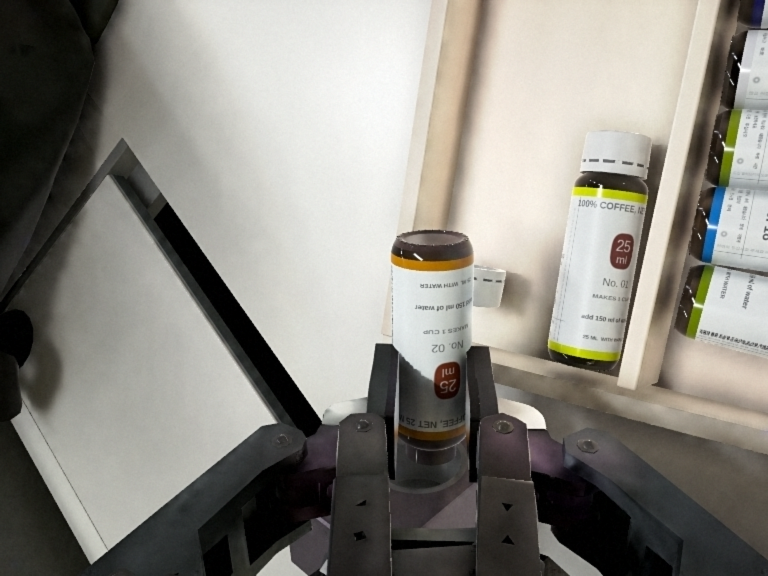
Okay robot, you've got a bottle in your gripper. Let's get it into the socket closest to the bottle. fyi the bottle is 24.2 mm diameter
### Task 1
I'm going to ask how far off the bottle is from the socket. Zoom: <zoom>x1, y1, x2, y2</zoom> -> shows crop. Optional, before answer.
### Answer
<zoom>200, 120, 650, 570</zoom>
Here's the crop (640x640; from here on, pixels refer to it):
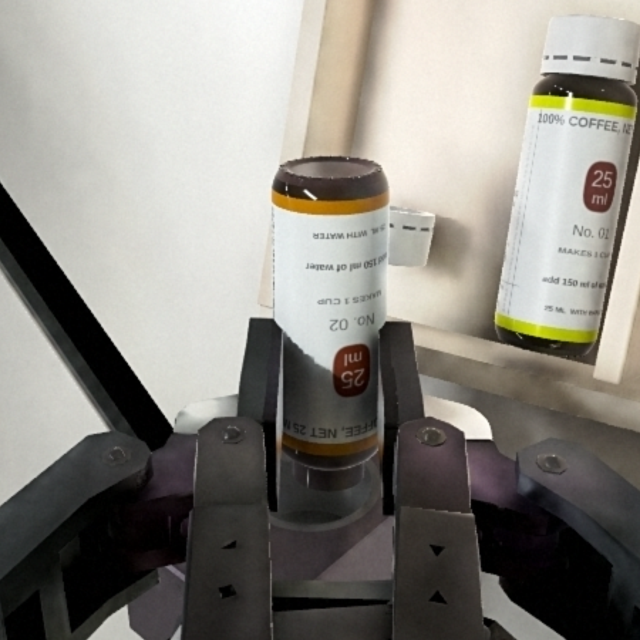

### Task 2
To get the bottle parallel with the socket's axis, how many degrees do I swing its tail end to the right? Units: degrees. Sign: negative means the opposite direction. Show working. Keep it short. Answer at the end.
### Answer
Leading end at (328,472)
50 mm back along its center line: (329,260)
If it were straight, that would be at (327,275)
The difference has a component of 2.4 px to the right
At about 4.89 px/mm, that's 2.4 / 4.89 = 0.5 mm
Its tail end leans asin(0.5 / 50) = 1° that way, so its leading end points to the left
Answer: -1

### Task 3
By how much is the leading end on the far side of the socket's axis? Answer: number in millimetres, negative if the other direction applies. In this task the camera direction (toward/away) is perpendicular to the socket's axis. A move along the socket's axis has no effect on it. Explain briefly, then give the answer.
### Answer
Leading end at (328,472), socket at (309,480)
Gap along the axis ≈ 4.1 mm
Pushed straight in, it lands at (328,486)
Its miss has a component of 5.7 px nearer to the camera
Scale that way ≈ 2.95 px/mm
Offset = 5.7 / 2.95 = 1.9 mm
Answer: -1.9

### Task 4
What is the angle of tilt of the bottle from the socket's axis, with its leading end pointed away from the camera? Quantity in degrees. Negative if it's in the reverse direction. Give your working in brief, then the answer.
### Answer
Leading end at (328,472)
50 mm back along its center line: (329,260)
If it were straight, that would be at (327,275)
The difference has a component of 18.4 px further from the camera
At about 2.31 px/mm, that's 18.4 / 2.31 = 8.0 mm
Its tail end leans asin(8.0 / 50) = 9° that way, so its leading end points nearer to the camera
Answer: -9

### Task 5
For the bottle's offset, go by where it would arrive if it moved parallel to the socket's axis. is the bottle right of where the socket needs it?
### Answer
yes

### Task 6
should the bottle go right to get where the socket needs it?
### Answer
no

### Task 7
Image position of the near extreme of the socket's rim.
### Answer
(309,524)

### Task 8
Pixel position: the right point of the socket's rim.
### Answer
(371,481)

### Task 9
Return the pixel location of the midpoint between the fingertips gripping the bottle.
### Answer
(329,357)

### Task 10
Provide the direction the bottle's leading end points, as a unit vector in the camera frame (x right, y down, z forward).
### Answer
[0.01, 0.95, 0.30]
